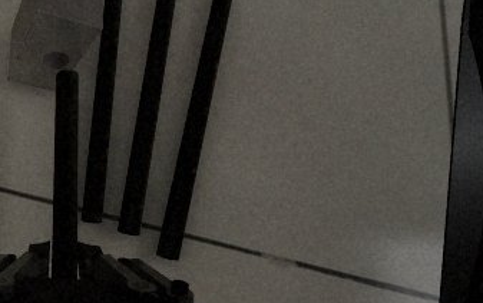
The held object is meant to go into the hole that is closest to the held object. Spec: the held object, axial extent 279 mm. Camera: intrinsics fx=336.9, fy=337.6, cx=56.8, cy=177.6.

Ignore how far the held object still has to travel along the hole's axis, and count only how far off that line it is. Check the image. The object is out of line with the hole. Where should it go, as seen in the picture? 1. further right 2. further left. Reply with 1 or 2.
2
